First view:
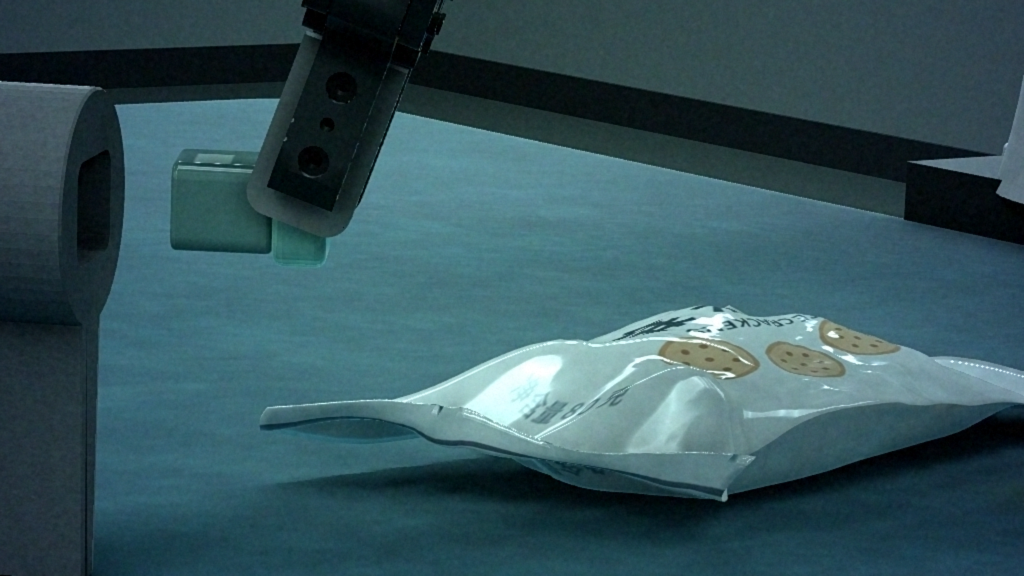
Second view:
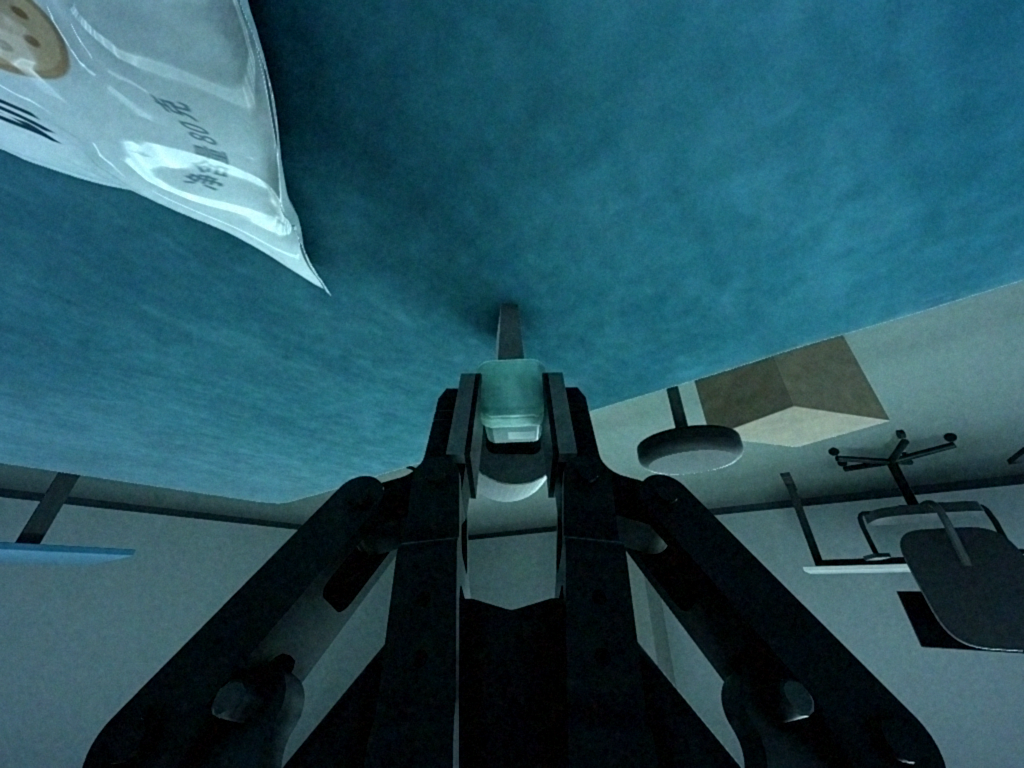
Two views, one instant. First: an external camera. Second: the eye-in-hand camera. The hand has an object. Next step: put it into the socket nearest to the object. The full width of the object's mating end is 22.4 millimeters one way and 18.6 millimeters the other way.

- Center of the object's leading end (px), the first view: (175, 198)
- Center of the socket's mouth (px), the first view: (94, 207)
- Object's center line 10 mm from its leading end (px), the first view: (223, 200)
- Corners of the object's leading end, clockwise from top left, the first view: (182, 145), (180, 232), (168, 252), (171, 163)
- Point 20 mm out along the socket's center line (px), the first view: (188, 213)
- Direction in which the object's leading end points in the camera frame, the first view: [-1.00, -0.05, 0.01]
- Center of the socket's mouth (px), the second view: (513, 431)
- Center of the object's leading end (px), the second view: (513, 422)
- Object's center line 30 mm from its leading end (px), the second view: (511, 388)
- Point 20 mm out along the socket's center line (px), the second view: (519, 413)
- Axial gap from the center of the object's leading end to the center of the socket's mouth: 16.8 mm
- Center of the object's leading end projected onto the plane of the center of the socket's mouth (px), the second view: (509, 436)
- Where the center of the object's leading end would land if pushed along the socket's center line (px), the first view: (96, 193)
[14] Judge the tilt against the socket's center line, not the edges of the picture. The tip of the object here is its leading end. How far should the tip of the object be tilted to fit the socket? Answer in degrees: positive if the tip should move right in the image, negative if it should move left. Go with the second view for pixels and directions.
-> -8°
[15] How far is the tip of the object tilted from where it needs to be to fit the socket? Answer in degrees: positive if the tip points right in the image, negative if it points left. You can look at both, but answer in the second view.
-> +8°
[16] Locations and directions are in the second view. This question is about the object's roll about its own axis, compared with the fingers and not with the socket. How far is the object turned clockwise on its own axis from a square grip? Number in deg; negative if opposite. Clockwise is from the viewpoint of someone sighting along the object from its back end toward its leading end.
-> -2
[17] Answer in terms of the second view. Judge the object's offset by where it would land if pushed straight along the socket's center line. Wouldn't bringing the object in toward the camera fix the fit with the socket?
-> No
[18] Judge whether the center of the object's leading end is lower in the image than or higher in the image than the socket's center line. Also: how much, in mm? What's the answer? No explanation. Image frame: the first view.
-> Higher, 2.9 mm
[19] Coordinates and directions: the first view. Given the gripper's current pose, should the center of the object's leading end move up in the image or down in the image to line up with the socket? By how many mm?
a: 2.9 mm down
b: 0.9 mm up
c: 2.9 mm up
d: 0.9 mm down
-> a
